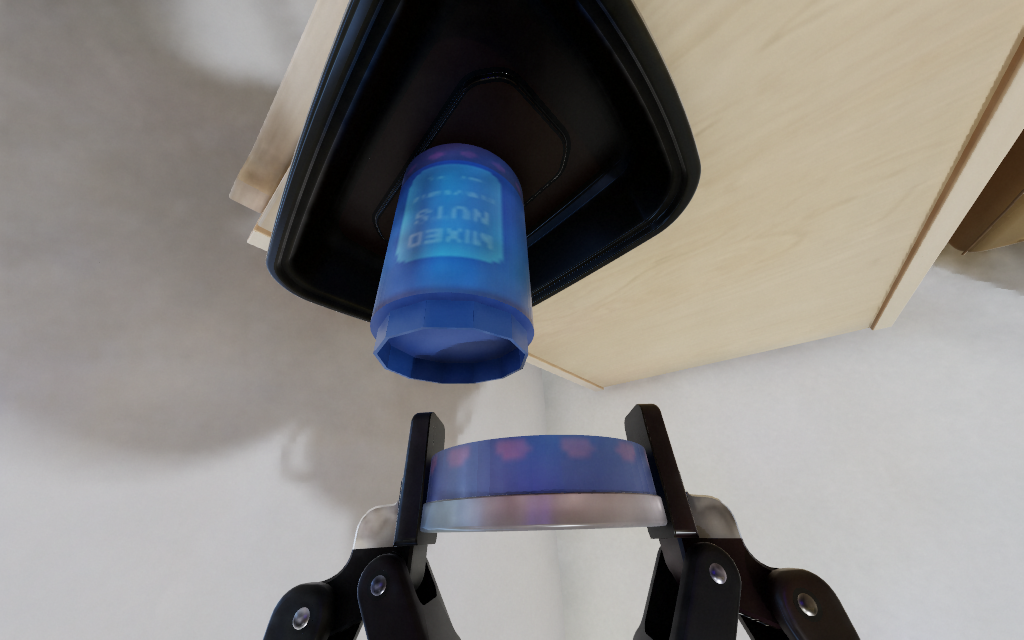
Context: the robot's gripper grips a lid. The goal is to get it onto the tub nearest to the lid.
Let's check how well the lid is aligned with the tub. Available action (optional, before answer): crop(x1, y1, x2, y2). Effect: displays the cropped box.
crop(330, 60, 890, 620)
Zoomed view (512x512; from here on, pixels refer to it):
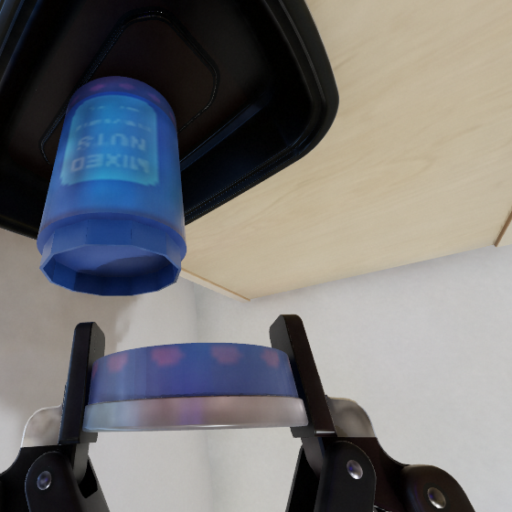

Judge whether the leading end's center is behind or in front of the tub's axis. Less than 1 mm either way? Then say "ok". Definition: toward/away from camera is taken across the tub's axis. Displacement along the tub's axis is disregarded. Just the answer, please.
in front

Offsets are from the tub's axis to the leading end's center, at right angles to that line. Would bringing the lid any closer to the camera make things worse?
Yes

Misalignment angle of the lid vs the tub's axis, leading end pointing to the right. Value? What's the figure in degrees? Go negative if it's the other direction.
+1

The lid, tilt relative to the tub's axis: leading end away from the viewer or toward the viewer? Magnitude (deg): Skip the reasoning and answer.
5 deg away
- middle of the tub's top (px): (113, 276)
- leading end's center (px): (188, 366)
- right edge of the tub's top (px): (180, 275)
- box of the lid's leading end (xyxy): [92, 342, 288, 379]
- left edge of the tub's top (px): (44, 277)
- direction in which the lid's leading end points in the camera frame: [-0.02, -0.82, 0.57]
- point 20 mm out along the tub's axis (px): (111, 317)
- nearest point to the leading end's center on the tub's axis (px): (107, 370)
